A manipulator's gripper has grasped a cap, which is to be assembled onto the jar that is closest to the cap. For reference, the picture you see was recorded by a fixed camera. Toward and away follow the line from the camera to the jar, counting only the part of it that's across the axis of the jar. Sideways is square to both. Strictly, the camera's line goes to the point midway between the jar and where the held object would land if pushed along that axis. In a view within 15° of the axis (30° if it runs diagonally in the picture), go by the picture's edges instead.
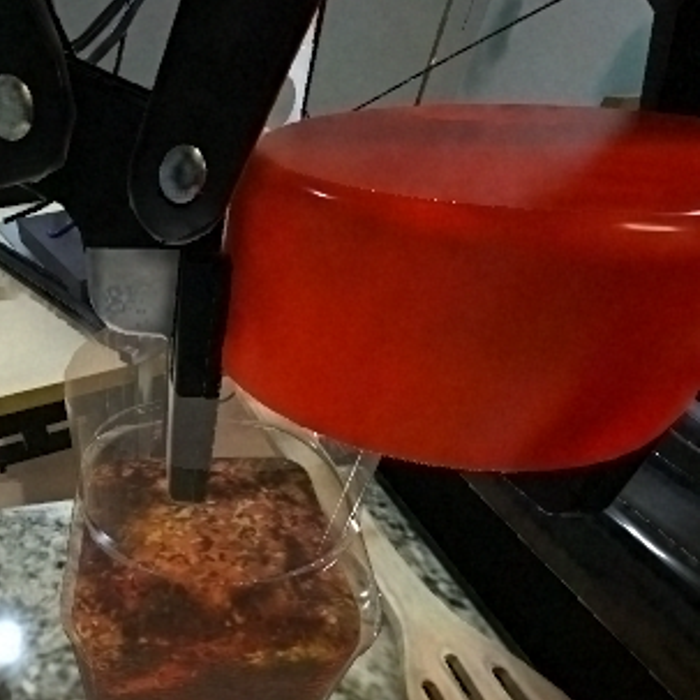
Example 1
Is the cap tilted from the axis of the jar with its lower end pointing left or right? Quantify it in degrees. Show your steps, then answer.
Lower end at (410, 341)
20 mm back along its center line: (492, 165)
If it were straight, that would be at (487, 165)
The difference has a component of 5.2 px right
At about 10.62 px/mm, that's 5.2 / 10.62 = 0.5 mm
Its top leans asin(0.5 / 20) = 1° that way, so its lower end points left
Answer: left, 1°

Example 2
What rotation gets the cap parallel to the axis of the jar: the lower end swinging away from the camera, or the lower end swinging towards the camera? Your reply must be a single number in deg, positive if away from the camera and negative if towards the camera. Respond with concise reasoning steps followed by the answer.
Lower end at (410, 341)
20 mm back along its center line: (492, 165)
If it were straight, that would be at (487, 165)
The difference has a component of 0.2 px towards the camera
At about 2.18 px/mm, that's 0.2 / 2.18 = 0.1 mm
Its top leans asin(0.1 / 20) = 0° that way
Answer: 0

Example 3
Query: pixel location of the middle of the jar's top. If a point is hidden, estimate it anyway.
(224, 364)

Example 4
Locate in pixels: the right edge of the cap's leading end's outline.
(664, 375)

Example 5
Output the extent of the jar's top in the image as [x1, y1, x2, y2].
[63, 298, 407, 472]

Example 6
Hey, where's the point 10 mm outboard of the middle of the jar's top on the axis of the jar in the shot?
(233, 297)

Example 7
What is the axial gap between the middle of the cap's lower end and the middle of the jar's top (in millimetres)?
3.3 mm

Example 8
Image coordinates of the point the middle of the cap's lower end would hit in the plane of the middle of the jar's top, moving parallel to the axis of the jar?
(401, 362)

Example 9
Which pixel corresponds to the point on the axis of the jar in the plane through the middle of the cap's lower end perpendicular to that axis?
(227, 344)
